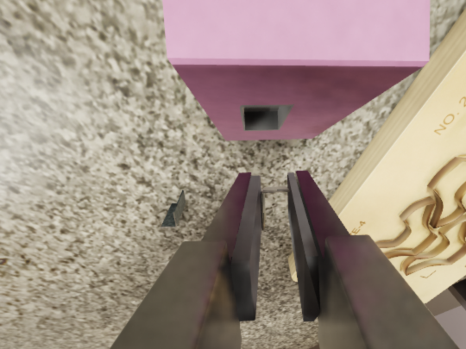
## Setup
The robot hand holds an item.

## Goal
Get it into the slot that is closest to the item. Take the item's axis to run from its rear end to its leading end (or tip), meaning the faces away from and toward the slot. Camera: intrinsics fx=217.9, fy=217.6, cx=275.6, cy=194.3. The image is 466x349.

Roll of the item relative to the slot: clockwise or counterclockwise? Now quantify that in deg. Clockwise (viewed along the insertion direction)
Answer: Counterclockwise, 4°
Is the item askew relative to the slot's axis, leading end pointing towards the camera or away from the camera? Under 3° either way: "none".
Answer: none
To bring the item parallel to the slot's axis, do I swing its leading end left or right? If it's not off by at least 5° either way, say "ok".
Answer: ok
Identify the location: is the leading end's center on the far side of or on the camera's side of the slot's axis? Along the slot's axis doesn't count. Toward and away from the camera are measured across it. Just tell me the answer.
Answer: Far side
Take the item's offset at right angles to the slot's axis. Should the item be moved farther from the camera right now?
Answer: No
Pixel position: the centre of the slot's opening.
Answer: (263,120)
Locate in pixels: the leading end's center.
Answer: (274,188)
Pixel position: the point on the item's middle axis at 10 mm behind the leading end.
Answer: (275,216)
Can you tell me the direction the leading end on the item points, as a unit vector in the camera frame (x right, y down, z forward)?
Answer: [-0.04, -1.00, -0.08]
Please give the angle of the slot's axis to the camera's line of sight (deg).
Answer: 76°
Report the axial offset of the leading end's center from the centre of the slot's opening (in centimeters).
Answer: 2.3 cm
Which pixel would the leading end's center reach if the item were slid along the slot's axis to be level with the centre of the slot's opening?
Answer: (271,122)
